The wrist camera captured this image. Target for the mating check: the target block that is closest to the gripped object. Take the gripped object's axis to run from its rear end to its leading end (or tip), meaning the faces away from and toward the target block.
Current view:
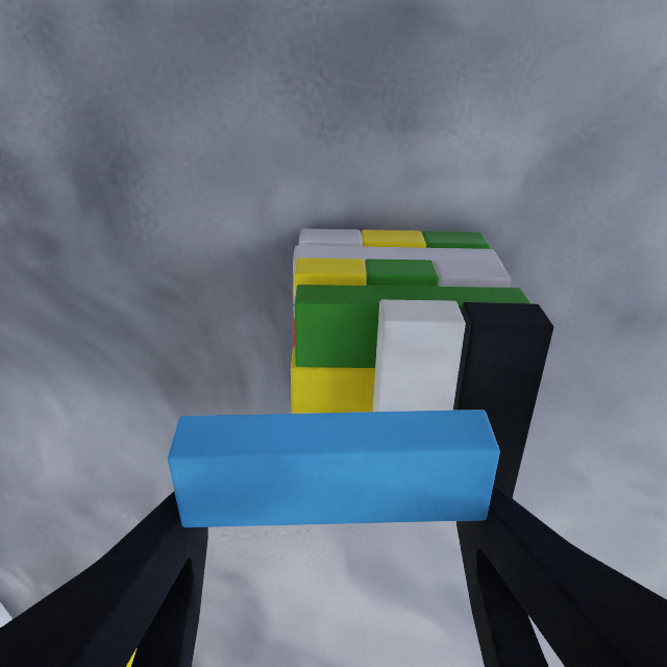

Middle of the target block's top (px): x=332, y=398
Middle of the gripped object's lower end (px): x=333, y=446
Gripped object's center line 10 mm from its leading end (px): x=334, y=491
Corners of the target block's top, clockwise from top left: x=288, y=367, x=375, y=368, x=372, y=427, x=290, y=427
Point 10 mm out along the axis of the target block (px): x=332, y=425

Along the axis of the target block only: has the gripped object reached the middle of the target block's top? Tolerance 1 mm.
No
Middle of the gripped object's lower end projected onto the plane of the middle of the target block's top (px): x=332, y=353
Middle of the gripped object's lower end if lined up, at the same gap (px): x=332, y=498

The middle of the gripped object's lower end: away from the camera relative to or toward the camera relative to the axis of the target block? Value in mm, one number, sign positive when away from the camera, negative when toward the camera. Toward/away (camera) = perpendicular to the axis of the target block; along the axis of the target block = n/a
-12

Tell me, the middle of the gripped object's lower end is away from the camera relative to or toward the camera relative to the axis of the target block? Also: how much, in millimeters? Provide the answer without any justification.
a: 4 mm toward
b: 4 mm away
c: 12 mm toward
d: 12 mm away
c

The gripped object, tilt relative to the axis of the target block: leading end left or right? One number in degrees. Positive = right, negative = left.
-1

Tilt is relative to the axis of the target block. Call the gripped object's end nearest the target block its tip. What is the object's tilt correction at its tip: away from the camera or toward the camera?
The tip needs 4° away from the camera.

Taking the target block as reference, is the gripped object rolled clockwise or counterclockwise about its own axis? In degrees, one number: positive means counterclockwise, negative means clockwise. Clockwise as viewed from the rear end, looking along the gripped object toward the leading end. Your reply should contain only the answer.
+1

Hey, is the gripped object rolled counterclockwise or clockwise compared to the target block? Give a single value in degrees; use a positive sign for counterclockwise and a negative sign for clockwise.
+1
